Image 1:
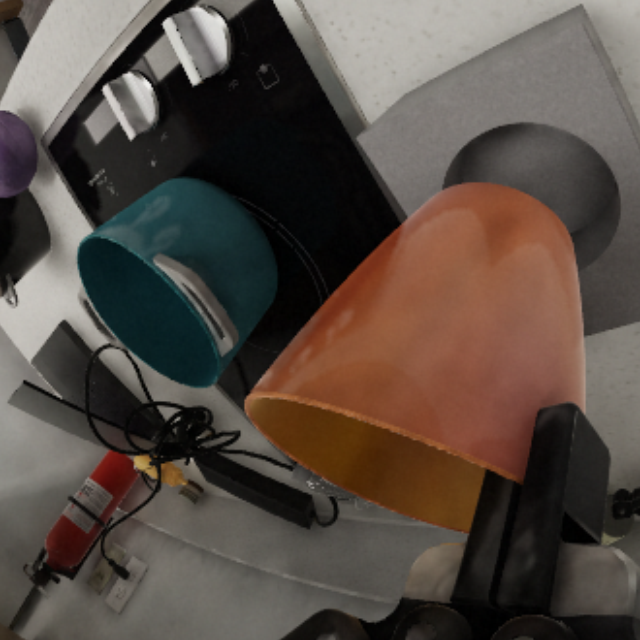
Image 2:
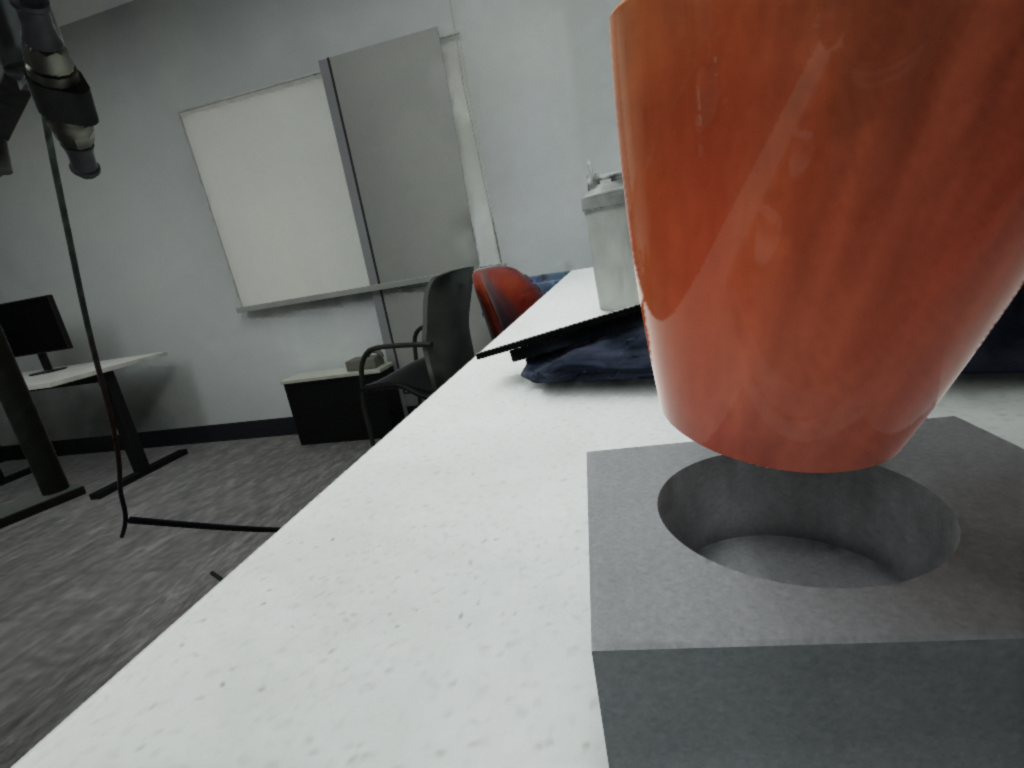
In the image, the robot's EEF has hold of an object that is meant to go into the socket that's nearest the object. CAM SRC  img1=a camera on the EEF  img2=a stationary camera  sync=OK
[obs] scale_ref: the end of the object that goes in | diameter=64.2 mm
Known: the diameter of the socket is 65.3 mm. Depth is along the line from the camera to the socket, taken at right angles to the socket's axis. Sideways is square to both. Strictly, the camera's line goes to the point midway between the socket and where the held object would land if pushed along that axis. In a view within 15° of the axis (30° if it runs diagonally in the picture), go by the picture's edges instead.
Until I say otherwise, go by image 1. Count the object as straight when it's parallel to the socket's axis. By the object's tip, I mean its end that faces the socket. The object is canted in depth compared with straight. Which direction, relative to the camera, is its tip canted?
Toward the camera
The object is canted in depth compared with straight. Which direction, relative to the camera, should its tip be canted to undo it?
Away from the camera
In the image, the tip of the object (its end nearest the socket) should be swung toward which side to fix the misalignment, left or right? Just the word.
left
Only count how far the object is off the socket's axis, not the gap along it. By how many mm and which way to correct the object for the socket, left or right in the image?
8.2 mm right
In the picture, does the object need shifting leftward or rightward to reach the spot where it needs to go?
It needs shifting rightward.
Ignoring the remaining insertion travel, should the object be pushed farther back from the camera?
Yes.
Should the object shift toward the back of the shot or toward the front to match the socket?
Toward the back
